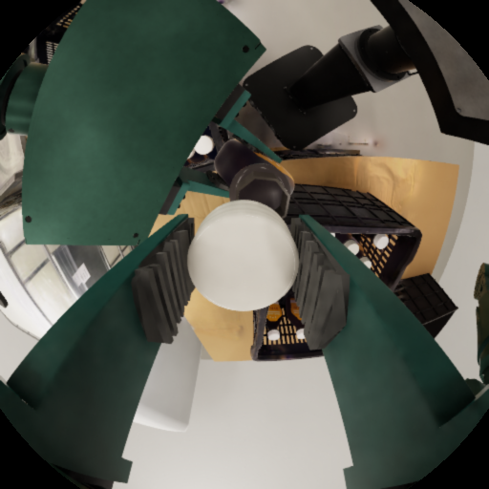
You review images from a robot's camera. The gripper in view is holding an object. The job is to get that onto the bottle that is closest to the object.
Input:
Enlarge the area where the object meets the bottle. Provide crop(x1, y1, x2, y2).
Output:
crop(180, 140, 350, 310)
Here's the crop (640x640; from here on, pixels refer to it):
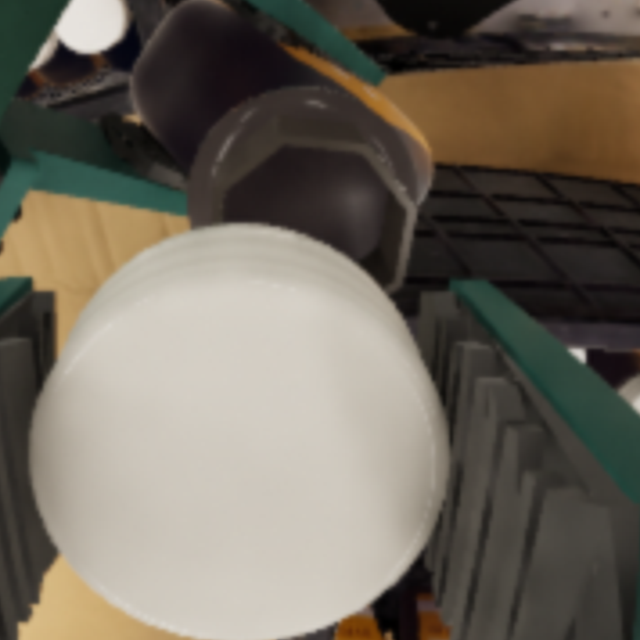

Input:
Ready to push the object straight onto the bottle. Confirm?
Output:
No. Swing the object's rear end 7° away from the camera, pivoting on its leading end. Move the object 10 mm right and 4 mm toward the camera. Then guide it straight on.

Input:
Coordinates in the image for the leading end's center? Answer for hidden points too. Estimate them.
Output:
(240, 396)

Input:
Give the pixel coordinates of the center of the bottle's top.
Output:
(313, 237)

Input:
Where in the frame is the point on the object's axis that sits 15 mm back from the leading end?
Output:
(239, 465)

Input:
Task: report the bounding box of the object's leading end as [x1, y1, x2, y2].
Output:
[67, 223, 413, 539]

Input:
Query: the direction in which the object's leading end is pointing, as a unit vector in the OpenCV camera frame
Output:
[0.00, -0.40, 0.92]

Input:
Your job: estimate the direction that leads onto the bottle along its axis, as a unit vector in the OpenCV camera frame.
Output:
[0.01, -0.51, 0.86]

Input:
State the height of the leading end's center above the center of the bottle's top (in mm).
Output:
36 mm

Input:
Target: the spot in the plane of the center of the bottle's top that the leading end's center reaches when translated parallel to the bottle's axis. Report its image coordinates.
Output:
(244, 268)

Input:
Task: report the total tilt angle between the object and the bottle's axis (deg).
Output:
7°
